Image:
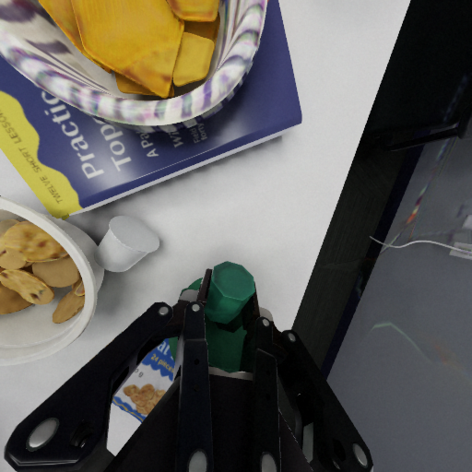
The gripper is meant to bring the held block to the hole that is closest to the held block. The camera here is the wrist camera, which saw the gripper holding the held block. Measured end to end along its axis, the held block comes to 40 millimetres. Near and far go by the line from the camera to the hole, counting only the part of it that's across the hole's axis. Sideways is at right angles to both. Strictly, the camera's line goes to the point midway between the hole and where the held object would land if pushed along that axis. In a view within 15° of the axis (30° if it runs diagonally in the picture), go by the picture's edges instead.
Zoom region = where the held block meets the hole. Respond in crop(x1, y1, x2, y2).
crop(150, 240, 260, 350)
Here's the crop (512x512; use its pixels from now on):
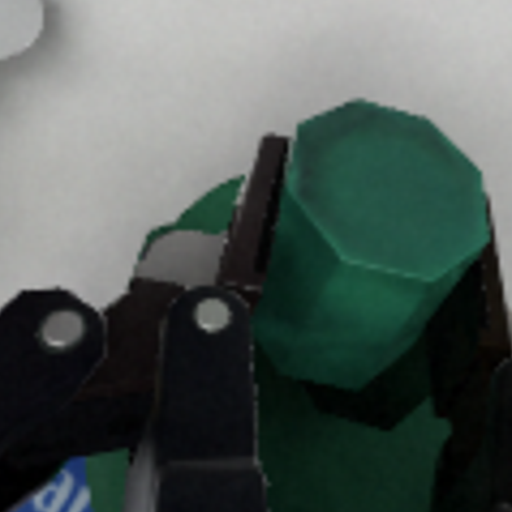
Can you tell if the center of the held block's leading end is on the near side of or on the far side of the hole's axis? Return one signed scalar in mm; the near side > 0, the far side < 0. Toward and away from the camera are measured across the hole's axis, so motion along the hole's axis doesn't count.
+6.6
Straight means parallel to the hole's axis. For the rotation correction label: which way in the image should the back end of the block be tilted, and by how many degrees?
Right, 4.6°
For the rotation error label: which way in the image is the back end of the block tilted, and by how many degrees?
Left, 4.6°
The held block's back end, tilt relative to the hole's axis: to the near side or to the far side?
near side
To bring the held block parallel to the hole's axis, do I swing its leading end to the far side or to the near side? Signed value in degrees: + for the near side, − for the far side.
+8.3
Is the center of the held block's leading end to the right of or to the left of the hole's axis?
left
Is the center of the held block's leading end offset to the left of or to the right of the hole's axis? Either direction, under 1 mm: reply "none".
left
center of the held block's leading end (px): x=328, y=293
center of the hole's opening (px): x=357, y=333
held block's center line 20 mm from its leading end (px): x=357, y=238
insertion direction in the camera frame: [-0.47, 0.78, 0.42]
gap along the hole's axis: 10.4 mm
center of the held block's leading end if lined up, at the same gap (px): x=378, y=306
